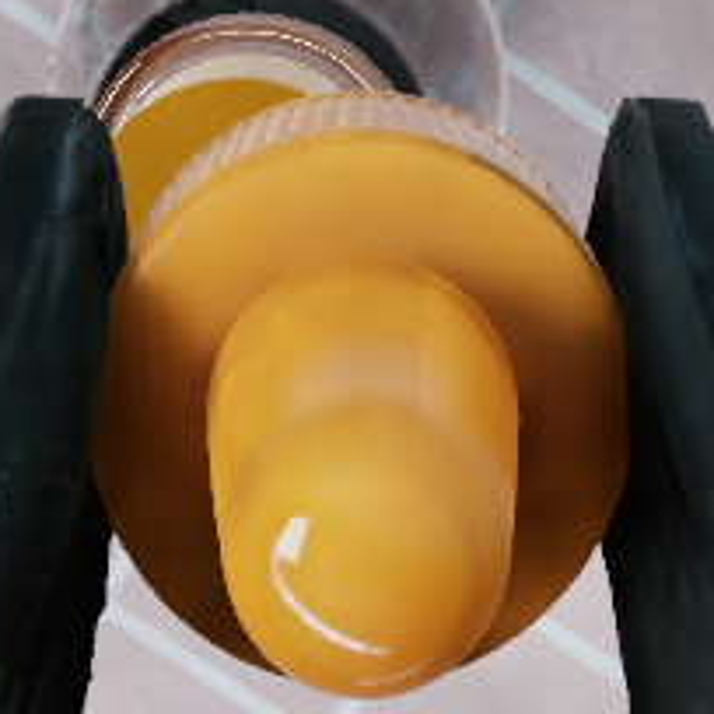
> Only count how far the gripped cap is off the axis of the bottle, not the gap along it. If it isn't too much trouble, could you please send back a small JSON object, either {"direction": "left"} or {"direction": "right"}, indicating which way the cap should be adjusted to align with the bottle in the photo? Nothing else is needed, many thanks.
{"direction": "left"}

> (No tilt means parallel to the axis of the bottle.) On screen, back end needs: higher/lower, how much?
Lower, 5°

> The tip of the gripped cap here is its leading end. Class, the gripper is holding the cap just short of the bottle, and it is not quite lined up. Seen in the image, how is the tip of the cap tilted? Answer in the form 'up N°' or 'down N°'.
down 5°
